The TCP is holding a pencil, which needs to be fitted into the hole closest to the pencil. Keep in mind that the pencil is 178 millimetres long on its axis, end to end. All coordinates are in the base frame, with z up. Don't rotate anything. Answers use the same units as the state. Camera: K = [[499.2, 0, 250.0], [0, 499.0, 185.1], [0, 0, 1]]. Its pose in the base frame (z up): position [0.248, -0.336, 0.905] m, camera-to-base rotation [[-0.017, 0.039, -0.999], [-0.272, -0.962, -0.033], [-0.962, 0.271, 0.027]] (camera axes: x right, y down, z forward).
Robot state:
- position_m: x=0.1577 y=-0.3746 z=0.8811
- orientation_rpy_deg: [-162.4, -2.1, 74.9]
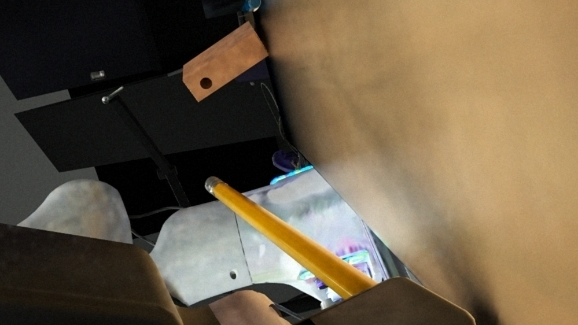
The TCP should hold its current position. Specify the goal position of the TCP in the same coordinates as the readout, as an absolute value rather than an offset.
x=0.1577 y=-0.3746 z=0.8811

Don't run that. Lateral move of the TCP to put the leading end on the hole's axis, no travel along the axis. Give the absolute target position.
x=0.1557 y=-0.3785 z=0.8807
